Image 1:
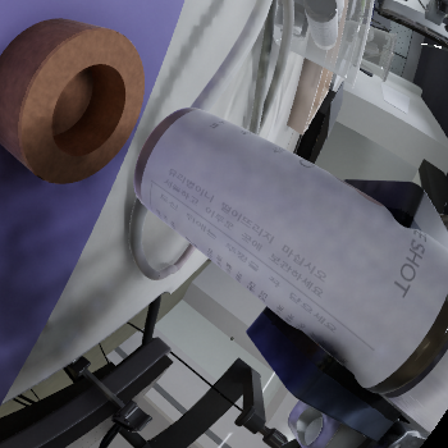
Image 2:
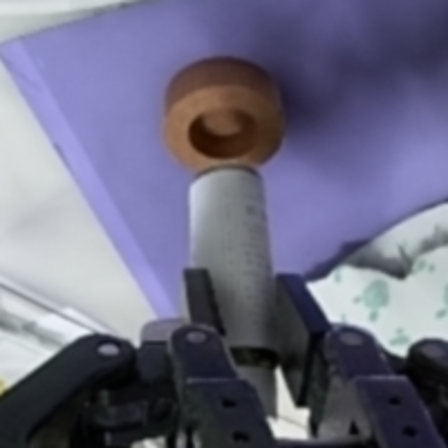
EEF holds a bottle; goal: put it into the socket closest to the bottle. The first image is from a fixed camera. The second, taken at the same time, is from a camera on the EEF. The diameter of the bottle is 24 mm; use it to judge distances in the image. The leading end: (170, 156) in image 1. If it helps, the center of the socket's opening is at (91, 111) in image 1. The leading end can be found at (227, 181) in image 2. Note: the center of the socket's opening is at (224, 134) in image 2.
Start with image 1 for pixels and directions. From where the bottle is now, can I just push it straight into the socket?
Not yet. Tilt the bottle's rear end 8.9 degrees away from the camera, pivoting on its leading end. Shift the bottle 0.20 cm towards the camera. Then push it straight in.
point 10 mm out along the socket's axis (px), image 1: (120, 127)
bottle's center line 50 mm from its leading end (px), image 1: (376, 294)
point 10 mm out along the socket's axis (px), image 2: (225, 154)
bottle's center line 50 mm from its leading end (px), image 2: (235, 332)
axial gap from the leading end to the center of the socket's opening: 2.41 cm
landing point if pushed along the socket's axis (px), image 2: (224, 130)
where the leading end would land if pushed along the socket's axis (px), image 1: (96, 114)
